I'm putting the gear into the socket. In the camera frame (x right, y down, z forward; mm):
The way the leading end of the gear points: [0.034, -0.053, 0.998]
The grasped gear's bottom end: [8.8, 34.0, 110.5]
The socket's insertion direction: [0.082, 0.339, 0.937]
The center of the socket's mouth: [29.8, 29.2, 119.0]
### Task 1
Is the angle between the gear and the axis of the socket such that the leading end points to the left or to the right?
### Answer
left
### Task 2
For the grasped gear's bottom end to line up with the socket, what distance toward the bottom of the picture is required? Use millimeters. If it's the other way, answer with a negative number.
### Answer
-7.4
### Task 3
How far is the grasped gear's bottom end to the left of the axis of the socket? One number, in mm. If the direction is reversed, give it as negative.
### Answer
20.3
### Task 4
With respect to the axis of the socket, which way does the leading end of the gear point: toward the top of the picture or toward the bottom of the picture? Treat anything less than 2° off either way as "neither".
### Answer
up
